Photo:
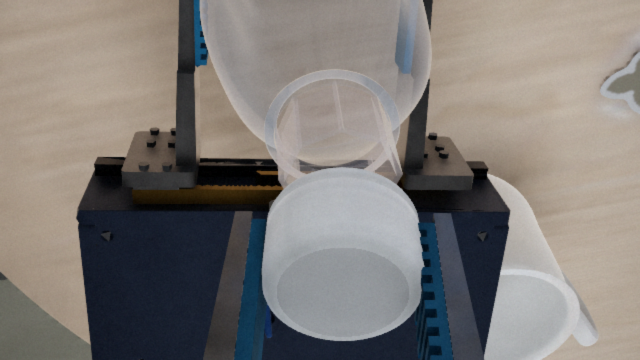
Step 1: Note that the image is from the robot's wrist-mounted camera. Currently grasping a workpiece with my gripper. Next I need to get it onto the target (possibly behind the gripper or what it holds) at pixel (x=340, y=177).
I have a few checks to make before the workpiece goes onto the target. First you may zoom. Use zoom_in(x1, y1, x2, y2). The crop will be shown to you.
zoom_in(210, 10, 510, 310)
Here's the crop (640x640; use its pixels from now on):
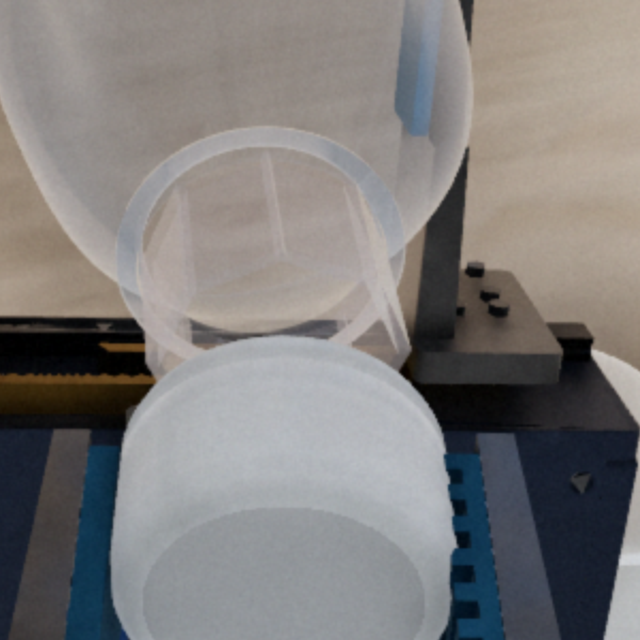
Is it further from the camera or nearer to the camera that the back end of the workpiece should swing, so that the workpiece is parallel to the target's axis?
Further
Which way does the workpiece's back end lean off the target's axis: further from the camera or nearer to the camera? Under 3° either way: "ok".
ok
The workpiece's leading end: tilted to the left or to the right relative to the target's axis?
Right
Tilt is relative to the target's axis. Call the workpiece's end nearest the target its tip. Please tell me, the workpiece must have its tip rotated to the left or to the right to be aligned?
To the left.
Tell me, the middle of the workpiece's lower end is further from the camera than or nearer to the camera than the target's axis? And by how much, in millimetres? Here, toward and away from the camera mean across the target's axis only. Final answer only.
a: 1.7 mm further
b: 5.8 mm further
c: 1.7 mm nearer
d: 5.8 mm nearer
b
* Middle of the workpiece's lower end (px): (283, 447)
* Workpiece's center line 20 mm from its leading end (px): (283, 593)
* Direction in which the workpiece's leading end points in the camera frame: [0.02, -0.63, 0.77]
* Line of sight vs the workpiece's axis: 42.5°
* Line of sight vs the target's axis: 40.5°
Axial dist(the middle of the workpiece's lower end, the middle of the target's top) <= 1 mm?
No
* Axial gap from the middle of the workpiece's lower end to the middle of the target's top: 7.4 mm
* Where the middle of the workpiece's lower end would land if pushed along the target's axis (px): (276, 399)
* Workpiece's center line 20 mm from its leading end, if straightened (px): (303, 595)
